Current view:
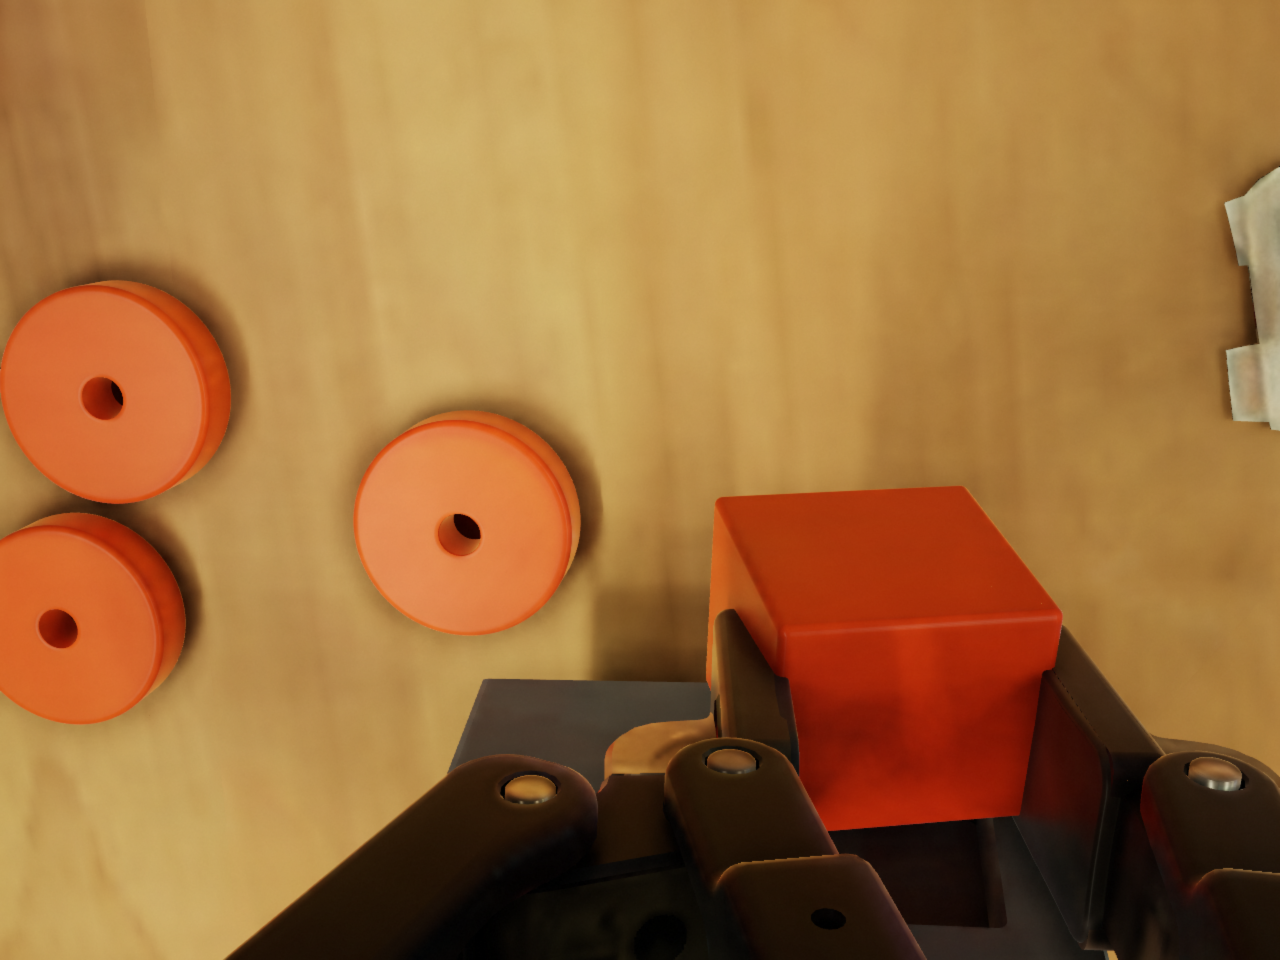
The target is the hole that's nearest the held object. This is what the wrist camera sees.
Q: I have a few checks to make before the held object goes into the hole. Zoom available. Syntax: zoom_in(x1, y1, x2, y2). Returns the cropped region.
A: zoom_in(560, 290, 1230, 960)
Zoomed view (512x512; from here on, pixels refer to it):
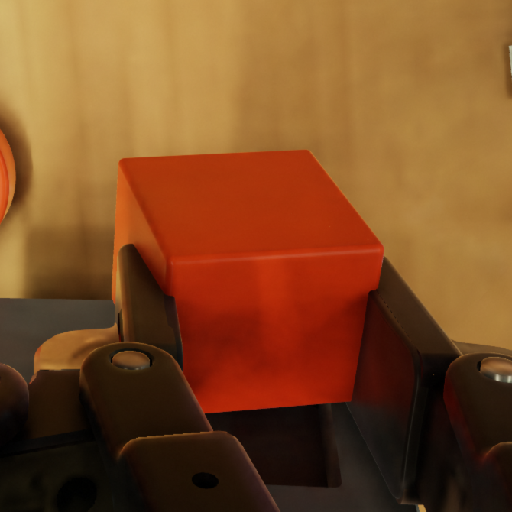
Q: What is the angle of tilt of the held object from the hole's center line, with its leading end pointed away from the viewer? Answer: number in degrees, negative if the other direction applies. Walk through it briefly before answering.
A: If it were straight, the held object would be seen about 53° from end-on
It's seen about 54° from end-on
Its rear end leans 54 - 53 = 1° away from the viewer, so its leading end points toward the viewer
=> -1
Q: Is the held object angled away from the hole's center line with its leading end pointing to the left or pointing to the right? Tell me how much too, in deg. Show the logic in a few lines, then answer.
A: Leading end at (228, 346)
20 mm back along its center line: (239, 243)
If it were straight, that would be at (229, 243)
The difference has a component of 10.1 px to the right
At about 6.4 px/mm, that's 10.1 / 6.4 = 1.6 mm
Its rear end leans asin(1.6 / 20) = 5° that way, so its leading end points to the left
=> left, 5°
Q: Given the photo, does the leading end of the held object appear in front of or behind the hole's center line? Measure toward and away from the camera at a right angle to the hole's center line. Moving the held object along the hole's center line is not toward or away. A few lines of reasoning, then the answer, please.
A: Leading end at (228, 346), hole at (222, 405)
Gap along the axis ≈ 9.3 mm
Pushed straight in, it lands at (227, 390)
Its miss has a component of 15.2 px away from the viewer
Scale that way ≈ 3.89 px/mm
Offset = 15.2 / 3.89 = 3.9 mm
=> behind
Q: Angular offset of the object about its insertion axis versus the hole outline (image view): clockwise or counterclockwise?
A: counterclockwise
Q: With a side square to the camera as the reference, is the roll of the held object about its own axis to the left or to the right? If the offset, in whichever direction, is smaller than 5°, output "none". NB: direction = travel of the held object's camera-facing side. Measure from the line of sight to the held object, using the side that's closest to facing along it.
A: right
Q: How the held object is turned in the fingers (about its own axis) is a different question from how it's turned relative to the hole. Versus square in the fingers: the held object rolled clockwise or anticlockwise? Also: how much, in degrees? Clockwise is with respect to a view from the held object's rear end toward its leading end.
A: anticlockwise, 9°
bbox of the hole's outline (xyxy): [107, 338, 346, 488]
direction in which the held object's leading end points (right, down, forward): [-0.02, 0.90, 0.43]
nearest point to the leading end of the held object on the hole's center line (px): (223, 360)
